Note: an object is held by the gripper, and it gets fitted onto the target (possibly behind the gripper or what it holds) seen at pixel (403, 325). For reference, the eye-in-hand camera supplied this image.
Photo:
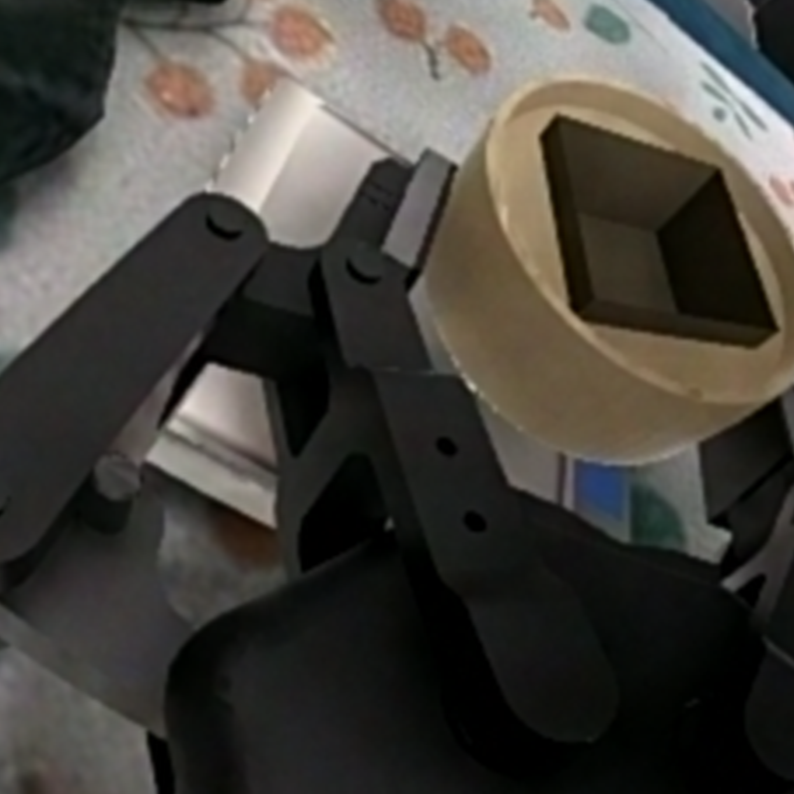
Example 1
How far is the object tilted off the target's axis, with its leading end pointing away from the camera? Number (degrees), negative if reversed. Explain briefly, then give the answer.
If it were straight, the object would be seen about 54° from end-on
It's seen about 47° from end-on
Its tail end leans 54 - 47 = 7° toward the camera, so its leading end points away from the camera
Answer: 7
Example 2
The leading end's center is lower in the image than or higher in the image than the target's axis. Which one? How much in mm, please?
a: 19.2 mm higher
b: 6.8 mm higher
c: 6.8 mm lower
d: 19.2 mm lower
d
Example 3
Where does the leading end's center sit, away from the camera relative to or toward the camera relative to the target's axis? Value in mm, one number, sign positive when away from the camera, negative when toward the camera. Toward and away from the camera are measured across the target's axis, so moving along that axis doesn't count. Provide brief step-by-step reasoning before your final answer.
Leading end at [579, 309], target at [403, 325]
Gap along the axis ≈ 39.3 mm
Pushed straight on, it lands at [461, 392]
Its miss has a component of 4.9 px away from the camera
Scale that way ≈ 3.31 px/mm
Offset = 4.9 / 3.31 = 1.5 mm
Answer: 1.5
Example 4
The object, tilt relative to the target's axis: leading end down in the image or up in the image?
down
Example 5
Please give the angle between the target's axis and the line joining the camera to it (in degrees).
43
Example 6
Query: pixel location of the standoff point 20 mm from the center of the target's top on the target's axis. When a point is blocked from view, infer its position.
[454, 282]
